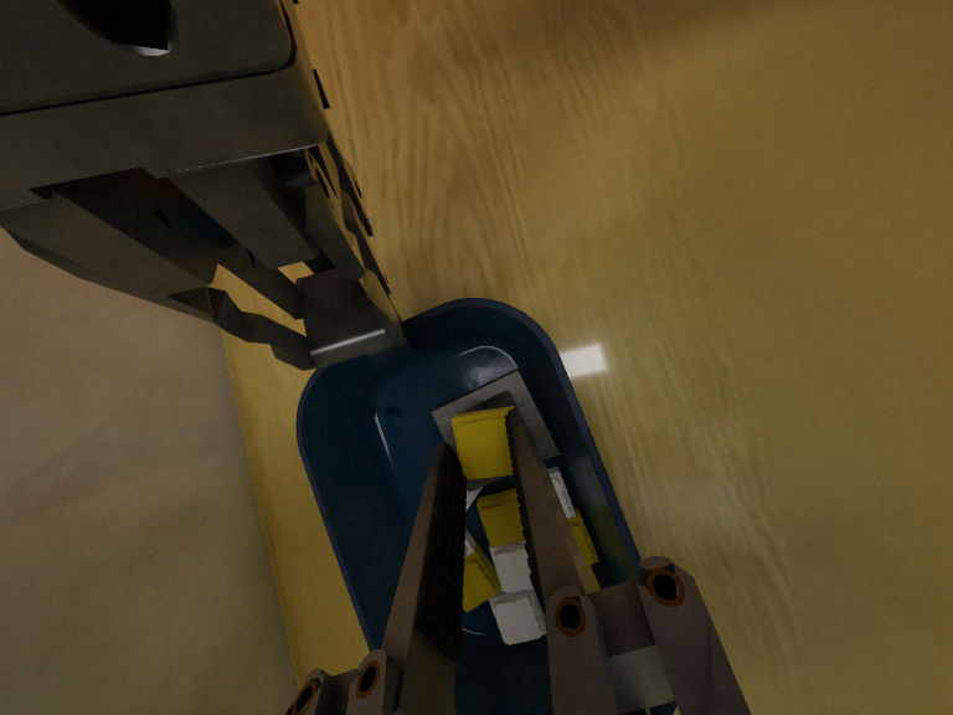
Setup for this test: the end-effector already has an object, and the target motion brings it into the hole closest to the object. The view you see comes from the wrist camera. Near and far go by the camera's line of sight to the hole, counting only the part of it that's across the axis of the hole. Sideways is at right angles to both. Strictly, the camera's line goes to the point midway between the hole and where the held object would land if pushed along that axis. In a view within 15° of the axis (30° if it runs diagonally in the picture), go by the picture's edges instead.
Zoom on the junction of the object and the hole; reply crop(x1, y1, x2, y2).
crop(420, 360, 560, 500)
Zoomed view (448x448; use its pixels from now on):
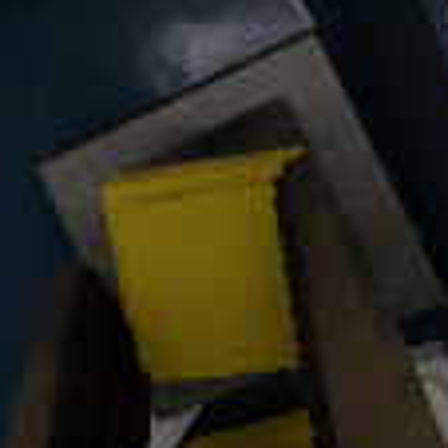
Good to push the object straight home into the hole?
Not yet. Twist the object 16° counterclockwise, as seen from its rear end. Then push it straight in.
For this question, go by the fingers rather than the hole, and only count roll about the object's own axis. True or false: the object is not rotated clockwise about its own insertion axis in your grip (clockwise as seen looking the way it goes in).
False
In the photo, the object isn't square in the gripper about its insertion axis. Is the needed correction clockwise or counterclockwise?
Counterclockwise
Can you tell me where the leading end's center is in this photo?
(224, 254)
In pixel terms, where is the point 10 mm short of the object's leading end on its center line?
(215, 274)
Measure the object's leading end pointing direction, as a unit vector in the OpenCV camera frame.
[0.18, -0.02, 0.98]
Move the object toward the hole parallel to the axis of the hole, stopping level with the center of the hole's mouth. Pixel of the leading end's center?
(244, 208)
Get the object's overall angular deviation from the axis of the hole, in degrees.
1°
